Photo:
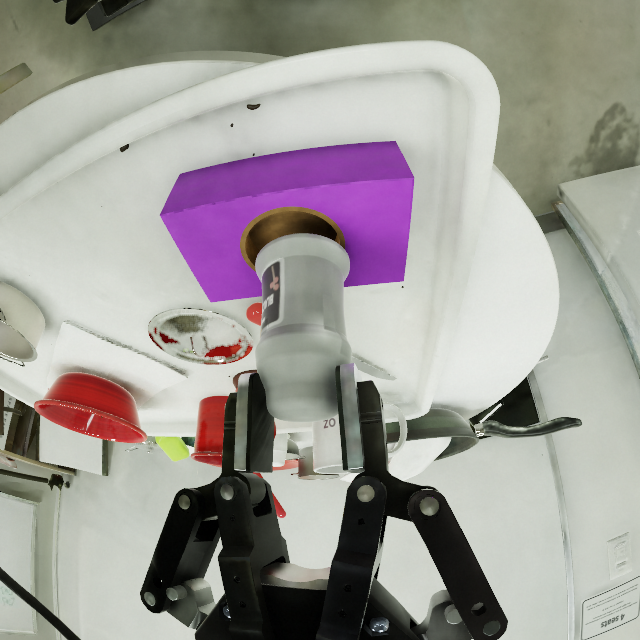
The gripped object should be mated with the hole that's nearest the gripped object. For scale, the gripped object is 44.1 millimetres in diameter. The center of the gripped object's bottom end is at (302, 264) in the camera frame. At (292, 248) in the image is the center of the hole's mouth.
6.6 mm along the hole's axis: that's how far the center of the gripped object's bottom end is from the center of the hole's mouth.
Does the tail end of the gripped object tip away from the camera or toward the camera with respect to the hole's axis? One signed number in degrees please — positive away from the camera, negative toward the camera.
5

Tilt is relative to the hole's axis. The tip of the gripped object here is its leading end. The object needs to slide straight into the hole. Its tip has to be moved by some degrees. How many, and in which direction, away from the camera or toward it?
5 degrees, away from the camera.

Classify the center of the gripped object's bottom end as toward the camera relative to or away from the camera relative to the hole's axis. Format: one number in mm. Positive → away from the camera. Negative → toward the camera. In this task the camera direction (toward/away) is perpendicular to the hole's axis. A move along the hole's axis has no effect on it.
4

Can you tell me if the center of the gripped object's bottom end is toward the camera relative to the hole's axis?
no

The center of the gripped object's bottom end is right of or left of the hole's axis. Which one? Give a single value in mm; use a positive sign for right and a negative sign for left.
5

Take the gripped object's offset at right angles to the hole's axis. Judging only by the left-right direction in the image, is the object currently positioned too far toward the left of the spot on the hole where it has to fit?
No

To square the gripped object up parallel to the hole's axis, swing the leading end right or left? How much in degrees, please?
0 deg

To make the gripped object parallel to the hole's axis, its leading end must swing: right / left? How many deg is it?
0 deg
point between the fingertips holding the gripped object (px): (302, 376)
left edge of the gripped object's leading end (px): (255, 264)
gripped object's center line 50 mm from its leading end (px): (303, 364)
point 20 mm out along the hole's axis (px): (292, 280)
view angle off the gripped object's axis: 52 deg
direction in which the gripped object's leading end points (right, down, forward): [-0.03, -0.88, 0.48]
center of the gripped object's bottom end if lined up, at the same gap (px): (292, 258)
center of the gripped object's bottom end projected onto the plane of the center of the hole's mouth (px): (302, 254)
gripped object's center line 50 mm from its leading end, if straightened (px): (304, 360)
